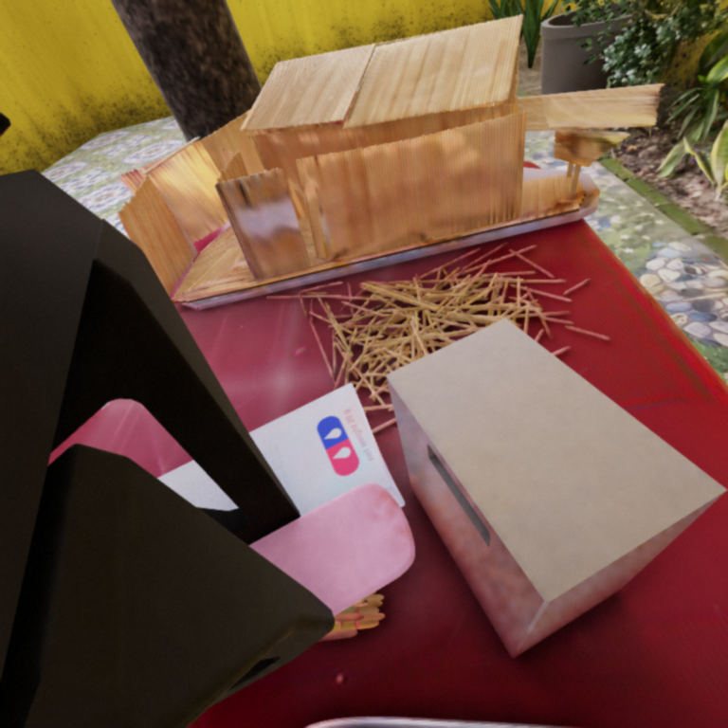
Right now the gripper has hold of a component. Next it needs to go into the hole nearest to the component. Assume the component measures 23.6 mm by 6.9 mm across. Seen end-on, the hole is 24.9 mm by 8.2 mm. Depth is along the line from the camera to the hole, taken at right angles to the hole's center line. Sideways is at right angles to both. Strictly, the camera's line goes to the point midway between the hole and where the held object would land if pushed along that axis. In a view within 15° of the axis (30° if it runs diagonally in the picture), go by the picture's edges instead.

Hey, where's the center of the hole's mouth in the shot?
[455, 491]

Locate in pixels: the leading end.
[403, 514]

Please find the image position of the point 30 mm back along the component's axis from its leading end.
[299, 574]

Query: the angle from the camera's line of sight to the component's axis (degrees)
87°

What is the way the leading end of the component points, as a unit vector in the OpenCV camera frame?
[0.89, -0.44, 0.14]

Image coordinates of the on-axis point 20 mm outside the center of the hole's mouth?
[378, 533]

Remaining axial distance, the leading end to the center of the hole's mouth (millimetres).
11.9 mm

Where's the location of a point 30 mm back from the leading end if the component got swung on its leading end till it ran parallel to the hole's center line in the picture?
[298, 571]

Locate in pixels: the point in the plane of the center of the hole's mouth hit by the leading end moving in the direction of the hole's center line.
[443, 492]

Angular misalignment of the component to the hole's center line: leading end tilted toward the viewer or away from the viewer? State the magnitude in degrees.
toward, 1°

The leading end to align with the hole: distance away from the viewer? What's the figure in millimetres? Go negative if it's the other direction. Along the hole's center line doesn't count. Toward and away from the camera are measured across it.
-14.5

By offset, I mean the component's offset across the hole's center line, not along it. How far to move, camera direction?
14.5 mm toward the camera.

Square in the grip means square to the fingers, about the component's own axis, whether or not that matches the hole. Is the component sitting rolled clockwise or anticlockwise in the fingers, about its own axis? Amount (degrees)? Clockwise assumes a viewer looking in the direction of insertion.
clockwise, 14°

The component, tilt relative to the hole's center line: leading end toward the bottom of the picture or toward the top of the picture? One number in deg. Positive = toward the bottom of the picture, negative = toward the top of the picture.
-1

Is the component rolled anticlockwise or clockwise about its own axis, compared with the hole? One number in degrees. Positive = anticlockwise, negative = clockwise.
-14

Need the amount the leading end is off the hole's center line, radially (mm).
14.5 mm
